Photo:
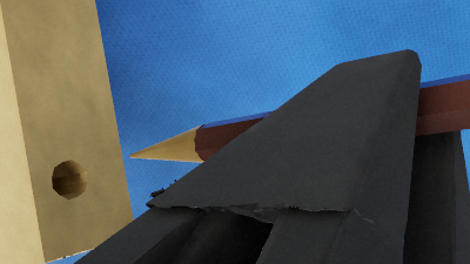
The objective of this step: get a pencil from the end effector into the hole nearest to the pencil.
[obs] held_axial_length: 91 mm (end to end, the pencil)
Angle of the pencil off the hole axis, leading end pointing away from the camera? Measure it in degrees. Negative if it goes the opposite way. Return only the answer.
-1.1
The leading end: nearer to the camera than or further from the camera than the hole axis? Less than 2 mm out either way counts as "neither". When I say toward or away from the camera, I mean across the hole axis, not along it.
neither
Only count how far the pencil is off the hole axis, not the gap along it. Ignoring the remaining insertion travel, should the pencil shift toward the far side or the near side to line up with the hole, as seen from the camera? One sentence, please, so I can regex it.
It should shift toward the near side.
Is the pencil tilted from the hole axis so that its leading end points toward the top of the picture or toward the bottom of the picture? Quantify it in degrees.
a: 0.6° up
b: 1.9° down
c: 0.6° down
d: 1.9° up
d
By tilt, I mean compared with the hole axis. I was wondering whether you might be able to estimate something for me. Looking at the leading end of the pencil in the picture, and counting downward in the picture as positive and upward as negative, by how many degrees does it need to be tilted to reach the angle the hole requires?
+1.9°
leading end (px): [130, 156]
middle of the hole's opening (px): [70, 179]
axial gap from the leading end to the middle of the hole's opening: 17.9 mm
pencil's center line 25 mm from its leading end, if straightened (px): [228, 135]
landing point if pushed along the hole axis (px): [75, 168]
